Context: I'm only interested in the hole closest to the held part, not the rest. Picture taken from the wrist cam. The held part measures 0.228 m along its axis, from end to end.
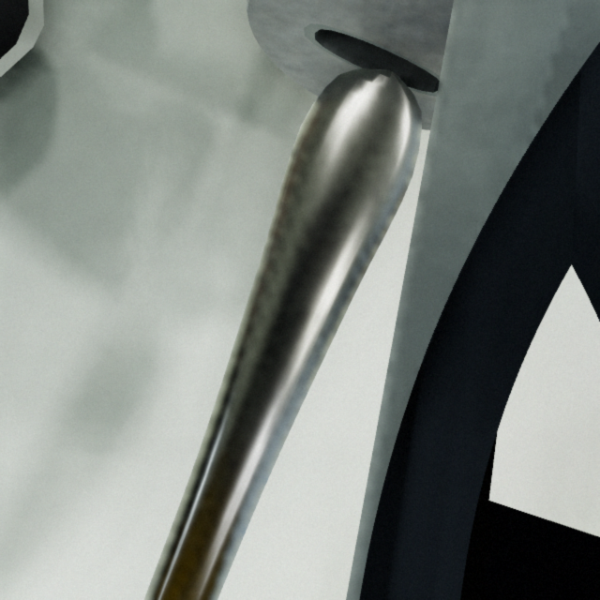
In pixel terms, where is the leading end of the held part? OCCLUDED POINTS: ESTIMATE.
[387, 75]

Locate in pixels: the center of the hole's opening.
[378, 61]

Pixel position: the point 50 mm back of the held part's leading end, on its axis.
[258, 413]

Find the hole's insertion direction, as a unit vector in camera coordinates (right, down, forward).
[0.33, -0.94, 0.09]

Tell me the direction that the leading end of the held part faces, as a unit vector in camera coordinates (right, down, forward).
[0.36, -0.93, 0.03]

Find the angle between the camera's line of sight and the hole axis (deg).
62 degrees

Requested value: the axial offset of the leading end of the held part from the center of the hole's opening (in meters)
0.0013 m

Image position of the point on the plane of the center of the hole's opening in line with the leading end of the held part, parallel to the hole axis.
[390, 66]

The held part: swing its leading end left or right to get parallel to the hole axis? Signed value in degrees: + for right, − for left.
-1

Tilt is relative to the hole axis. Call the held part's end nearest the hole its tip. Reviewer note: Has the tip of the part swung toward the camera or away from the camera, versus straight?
The tip has swung 4° toward the camera.

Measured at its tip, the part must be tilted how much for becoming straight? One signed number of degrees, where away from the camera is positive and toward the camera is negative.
+4°

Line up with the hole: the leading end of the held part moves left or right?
Left

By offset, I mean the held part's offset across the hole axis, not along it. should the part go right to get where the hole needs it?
no

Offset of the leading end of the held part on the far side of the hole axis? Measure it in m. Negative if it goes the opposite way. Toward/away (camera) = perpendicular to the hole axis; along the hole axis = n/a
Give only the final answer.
0.0002

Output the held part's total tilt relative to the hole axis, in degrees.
4 degrees
